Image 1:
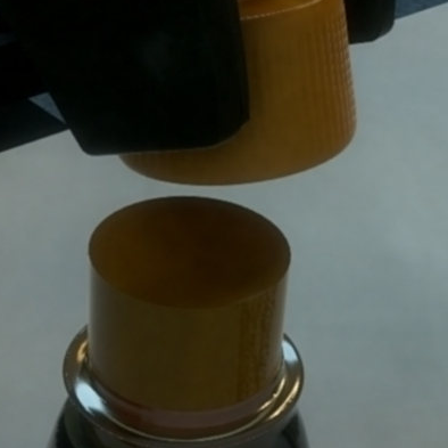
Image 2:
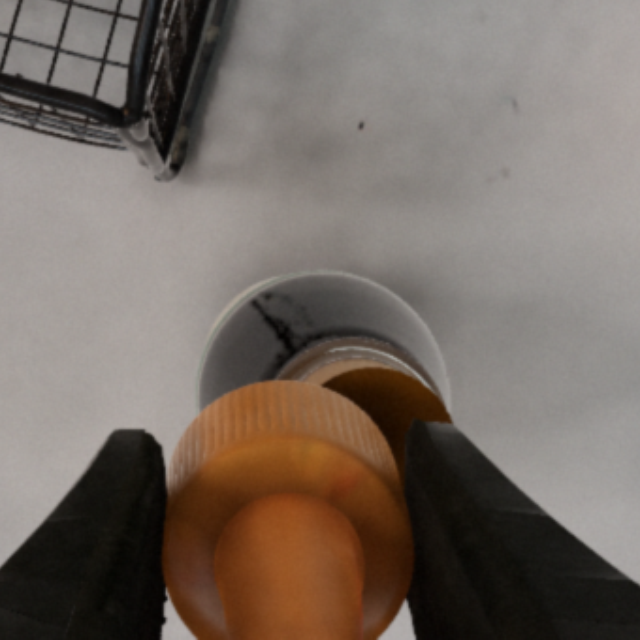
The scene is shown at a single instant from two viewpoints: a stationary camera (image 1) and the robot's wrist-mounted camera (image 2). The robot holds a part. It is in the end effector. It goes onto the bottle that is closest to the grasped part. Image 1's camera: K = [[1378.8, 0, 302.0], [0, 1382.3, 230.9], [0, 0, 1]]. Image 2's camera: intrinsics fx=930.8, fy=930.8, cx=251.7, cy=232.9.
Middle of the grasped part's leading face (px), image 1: [236, 137]
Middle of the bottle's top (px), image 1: [190, 248]
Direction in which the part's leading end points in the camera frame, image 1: [0.07, 0.90, 0.43]
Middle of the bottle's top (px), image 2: [373, 453]
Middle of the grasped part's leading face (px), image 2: [281, 489]
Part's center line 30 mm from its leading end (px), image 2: [293, 609]
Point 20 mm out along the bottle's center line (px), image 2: [399, 482]
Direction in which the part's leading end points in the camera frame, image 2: [-0.01, -0.14, 0.99]
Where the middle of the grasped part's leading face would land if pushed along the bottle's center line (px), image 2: [278, 476]
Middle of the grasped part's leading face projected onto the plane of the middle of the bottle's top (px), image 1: [232, 195]

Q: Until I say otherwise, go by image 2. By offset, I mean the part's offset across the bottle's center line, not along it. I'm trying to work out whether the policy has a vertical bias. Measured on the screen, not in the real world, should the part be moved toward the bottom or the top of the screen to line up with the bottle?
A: Top

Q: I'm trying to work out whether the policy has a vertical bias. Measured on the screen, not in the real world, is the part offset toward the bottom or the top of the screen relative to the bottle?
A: Bottom

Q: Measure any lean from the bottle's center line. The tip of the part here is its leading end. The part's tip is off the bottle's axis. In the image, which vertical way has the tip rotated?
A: Up

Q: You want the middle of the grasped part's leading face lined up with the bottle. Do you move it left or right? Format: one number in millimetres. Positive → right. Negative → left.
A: +14.0

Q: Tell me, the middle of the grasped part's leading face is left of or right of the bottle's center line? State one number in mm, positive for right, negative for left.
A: -14.0

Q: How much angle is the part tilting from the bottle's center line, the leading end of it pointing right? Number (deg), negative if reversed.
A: +1

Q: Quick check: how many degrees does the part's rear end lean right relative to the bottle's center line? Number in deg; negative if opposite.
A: -1

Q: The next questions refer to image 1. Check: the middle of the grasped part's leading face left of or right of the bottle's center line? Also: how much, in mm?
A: Right, 5.0 mm

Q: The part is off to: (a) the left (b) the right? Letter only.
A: b
